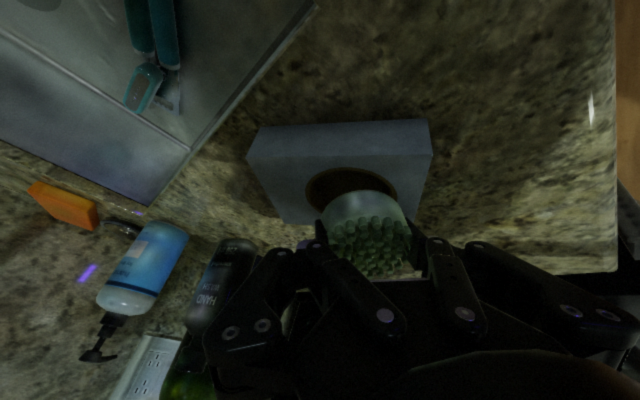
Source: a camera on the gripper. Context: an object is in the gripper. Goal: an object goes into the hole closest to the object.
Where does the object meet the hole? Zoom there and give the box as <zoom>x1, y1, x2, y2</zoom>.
<zoom>270, 110, 440, 280</zoom>
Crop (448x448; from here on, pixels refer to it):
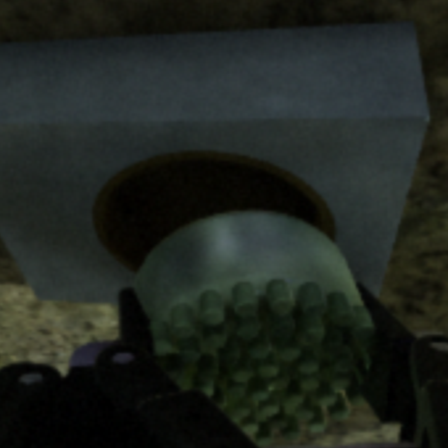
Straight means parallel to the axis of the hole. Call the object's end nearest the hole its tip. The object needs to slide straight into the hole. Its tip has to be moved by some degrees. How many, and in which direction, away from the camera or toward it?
11.9 degrees, toward the camera.
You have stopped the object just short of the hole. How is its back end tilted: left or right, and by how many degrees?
Right, 12.1°
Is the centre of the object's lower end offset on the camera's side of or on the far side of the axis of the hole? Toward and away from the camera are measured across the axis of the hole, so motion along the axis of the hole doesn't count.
far side
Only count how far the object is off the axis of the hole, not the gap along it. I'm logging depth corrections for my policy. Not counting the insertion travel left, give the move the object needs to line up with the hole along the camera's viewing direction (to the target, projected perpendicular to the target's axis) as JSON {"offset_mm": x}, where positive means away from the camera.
{"offset_mm": -12.5}
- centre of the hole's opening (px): (209, 234)
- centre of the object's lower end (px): (235, 283)
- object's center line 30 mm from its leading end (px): (254, 370)
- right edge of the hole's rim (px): (323, 245)
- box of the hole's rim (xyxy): [102, 159, 325, 292]
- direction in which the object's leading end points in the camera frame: [-0.03, -0.67, 0.74]
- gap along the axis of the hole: 7.6 mm
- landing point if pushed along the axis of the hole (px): (236, 262)
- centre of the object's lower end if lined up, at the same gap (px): (207, 257)
